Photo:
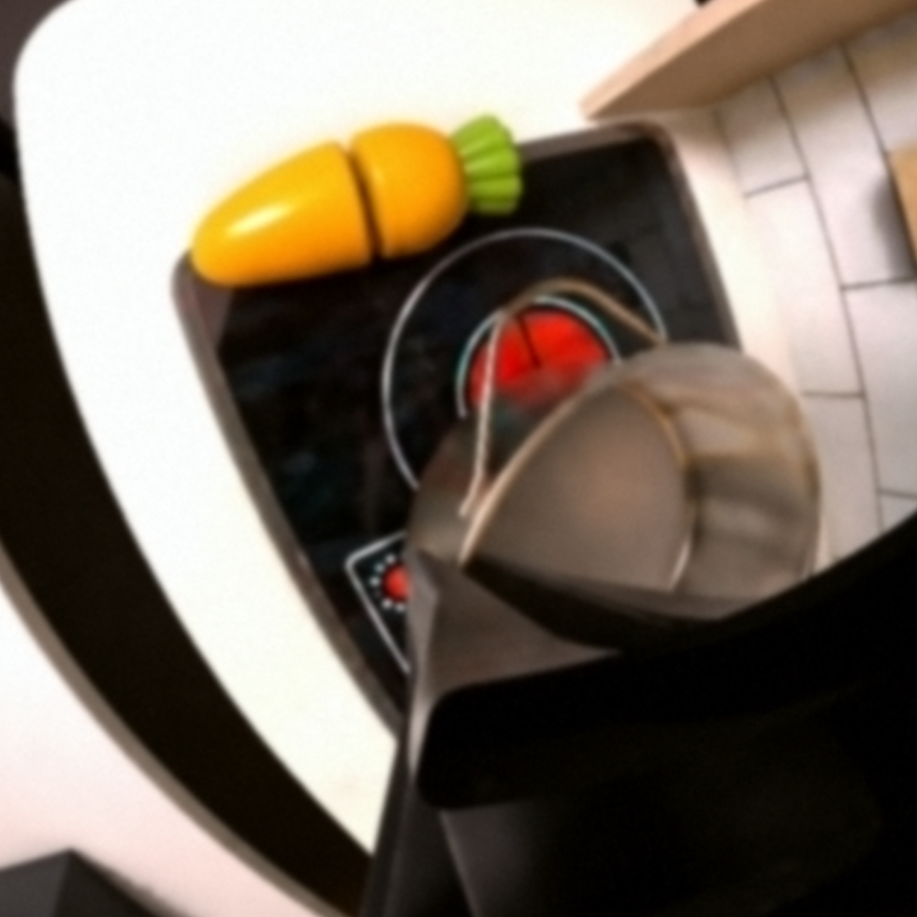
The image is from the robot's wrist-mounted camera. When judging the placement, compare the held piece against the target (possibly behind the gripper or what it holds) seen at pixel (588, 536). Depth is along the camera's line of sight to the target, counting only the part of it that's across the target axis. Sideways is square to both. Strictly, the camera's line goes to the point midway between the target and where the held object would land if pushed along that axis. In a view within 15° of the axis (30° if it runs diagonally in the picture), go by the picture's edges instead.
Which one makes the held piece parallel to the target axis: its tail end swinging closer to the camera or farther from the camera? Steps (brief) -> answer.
If it were straight, the held piece would be seen about 33° from end-on
It's seen about 38° from end-on
Its tail end leans 38 - 33 = 5° farther from the camera, so its leading end points closer to the camera
Answer: closer

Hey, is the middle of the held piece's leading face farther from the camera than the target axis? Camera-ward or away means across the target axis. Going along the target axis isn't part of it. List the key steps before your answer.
Leading end at [568, 535], target at [588, 536]
Gap along the axis ≈ 18.2 mm
Pushed straight on, it lands at [543, 521]
Its miss has a component of 47.0 px closer to the camera
Scale that way ≈ 2.39 px/mm
Offset = 47.0 / 2.39 = 19.7 mm
Answer: no

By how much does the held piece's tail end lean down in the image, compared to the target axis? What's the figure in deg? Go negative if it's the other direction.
0
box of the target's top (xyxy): [184, 134, 796, 856]
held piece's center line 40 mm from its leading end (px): [651, 579]
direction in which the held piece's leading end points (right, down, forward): [-0.50, -0.06, 0.86]
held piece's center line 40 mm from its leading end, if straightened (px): [643, 574]
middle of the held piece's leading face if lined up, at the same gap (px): [616, 550]
